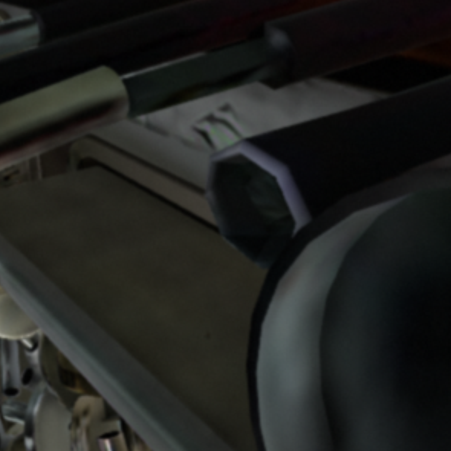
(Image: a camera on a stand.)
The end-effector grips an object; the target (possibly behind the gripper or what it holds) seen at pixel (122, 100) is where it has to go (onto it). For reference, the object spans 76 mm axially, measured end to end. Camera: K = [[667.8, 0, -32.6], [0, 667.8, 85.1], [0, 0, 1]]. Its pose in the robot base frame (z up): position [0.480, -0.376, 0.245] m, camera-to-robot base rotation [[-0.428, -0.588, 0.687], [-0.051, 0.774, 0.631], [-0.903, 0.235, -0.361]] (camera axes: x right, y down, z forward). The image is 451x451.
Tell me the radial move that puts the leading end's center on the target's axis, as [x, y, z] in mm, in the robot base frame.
[-3.0, -0.3, 0.0]
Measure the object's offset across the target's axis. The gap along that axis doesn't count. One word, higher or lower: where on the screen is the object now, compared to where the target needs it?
higher
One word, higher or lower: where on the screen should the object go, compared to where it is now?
lower
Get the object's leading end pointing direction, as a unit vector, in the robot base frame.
[0.05, -0.07, -1.00]
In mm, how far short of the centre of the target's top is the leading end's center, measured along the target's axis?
0.9 mm
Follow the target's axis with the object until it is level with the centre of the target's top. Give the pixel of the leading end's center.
[114, 92]
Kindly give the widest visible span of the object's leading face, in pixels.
57
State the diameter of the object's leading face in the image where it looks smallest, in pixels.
30
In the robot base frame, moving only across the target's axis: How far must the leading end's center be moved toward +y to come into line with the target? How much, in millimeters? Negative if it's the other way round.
-0.3
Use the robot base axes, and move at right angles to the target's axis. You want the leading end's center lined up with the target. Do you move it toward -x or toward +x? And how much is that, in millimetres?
3.0 mm -x
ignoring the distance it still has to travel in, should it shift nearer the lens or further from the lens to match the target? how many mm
nearer the lens, 2.3 mm
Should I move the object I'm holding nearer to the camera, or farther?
I should move it nearer.
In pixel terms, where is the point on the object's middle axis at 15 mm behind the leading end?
[52, 116]
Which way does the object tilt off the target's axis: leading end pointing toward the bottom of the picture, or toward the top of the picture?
up
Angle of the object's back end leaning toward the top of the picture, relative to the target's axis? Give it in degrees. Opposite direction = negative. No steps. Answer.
-4.7
